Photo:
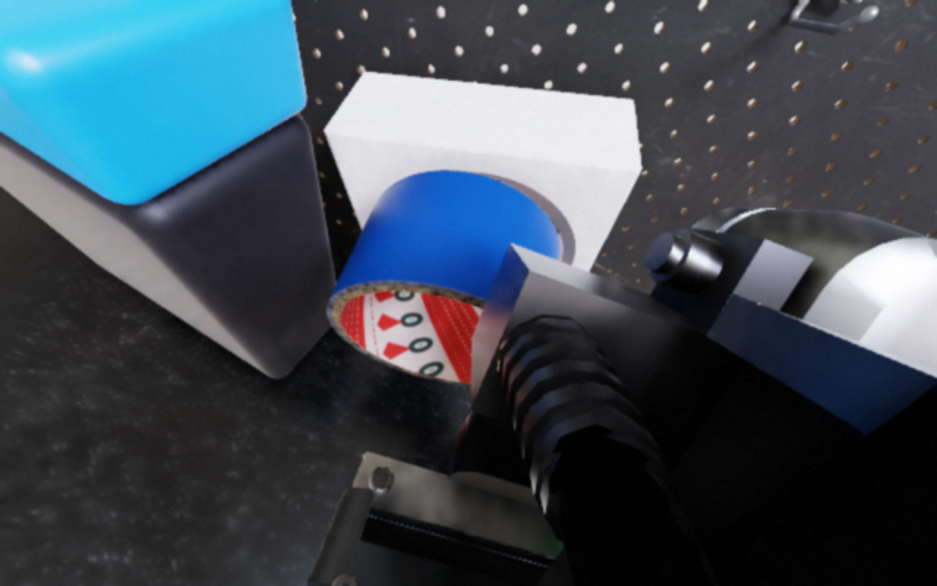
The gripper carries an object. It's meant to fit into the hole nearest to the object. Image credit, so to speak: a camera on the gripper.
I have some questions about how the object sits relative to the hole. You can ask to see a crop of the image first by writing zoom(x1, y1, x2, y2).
zoom(210, 0, 720, 510)
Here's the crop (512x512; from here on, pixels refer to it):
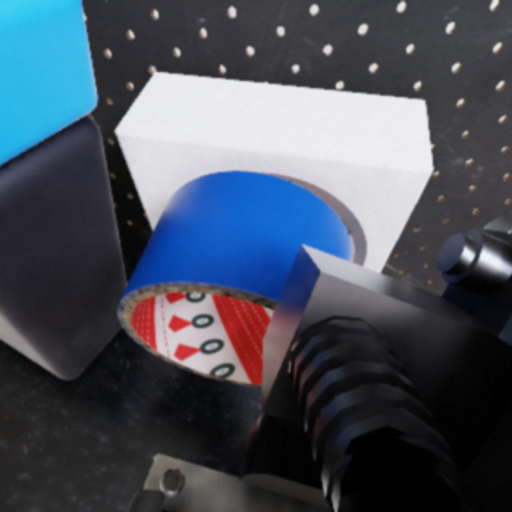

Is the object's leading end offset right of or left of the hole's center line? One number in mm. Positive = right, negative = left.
-7.1

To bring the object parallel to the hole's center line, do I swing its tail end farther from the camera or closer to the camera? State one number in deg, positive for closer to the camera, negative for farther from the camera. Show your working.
Leading end at [254, 250]
30 mm back along its center line: [240, 307]
If it were straight, that would be at [240, 308]
The difference has a component of 0.3 px closer to the camera
At about 1.2 px/mm, that's 0.3 / 1.2 = 0.2 mm
Its tail end leans asin(0.2 / 30) = 0° that way
So: 0

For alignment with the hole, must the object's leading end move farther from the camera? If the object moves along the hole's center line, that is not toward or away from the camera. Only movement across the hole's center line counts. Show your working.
Leading end at [254, 250], hole at [270, 250]
Gap along the axis ≈ 17.3 mm
Pushed straight in, it lands at [262, 222]
Its miss has a component of 25.7 px closer to the camera
Scale that way ≈ 1.34 px/mm
Offset = 25.7 / 1.34 = 19.2 mm
So: Yes

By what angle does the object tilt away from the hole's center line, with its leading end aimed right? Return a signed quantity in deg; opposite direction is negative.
0
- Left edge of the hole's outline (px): [190, 231]
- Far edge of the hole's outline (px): [259, 292]
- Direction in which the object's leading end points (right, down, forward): [0.19, -0.83, 0.53]
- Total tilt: 1°
